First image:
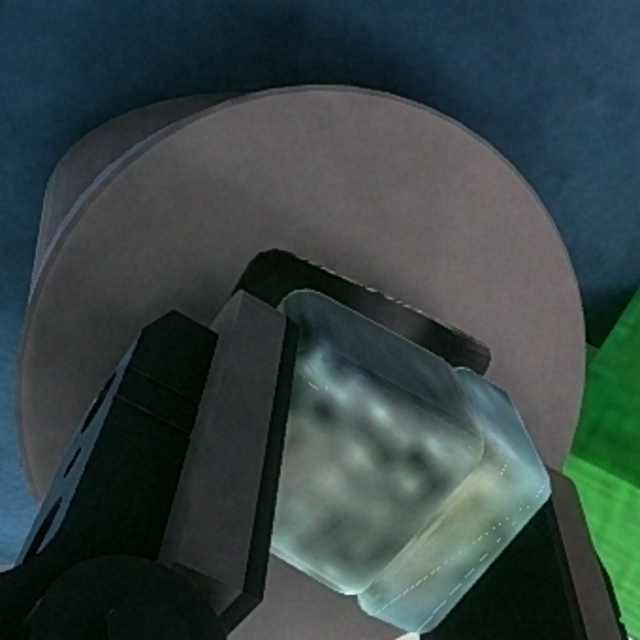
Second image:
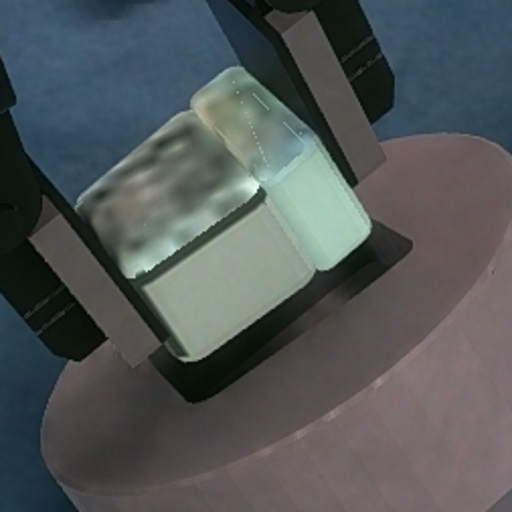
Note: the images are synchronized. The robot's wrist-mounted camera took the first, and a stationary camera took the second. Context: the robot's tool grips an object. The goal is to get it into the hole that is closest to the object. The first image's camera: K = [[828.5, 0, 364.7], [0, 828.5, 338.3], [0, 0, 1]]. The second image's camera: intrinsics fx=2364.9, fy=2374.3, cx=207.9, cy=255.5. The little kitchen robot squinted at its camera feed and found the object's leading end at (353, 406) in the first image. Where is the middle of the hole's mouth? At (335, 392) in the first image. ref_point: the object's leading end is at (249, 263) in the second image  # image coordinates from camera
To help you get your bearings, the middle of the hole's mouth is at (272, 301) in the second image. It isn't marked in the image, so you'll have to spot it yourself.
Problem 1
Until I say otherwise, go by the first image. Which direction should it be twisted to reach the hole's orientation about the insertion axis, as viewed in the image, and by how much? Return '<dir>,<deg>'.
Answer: counterclockwise,3.2
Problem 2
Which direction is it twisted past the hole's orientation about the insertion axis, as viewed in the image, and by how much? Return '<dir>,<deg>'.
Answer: clockwise,3.2
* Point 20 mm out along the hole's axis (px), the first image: (390, 436)
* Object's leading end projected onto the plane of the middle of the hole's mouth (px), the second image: (273, 300)
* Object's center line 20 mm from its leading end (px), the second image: (184, 171)
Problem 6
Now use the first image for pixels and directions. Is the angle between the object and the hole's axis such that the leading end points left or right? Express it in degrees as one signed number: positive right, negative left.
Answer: 12.3
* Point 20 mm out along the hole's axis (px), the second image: (199, 190)
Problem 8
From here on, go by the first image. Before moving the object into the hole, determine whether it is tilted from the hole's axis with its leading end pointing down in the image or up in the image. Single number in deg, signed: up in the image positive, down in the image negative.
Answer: 13.1
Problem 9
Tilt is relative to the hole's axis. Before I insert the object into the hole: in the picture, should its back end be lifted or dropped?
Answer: Lifted
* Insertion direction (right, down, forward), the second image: [0.51, 0.77, 0.38]
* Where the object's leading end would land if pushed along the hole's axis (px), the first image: (336, 393)
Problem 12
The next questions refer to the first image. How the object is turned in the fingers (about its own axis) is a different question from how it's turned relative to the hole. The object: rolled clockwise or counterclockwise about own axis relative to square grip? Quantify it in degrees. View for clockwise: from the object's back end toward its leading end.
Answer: Clockwise, 1.3°
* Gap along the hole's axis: 6.8 mm
